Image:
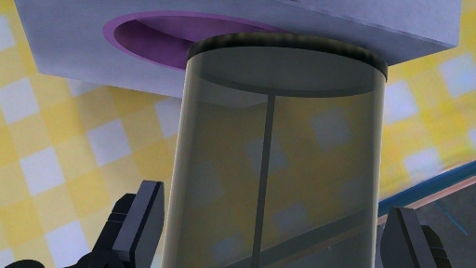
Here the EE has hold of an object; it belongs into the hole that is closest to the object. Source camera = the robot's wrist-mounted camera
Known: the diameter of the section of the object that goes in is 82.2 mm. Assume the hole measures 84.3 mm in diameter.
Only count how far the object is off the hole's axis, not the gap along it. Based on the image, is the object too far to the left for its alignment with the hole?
No
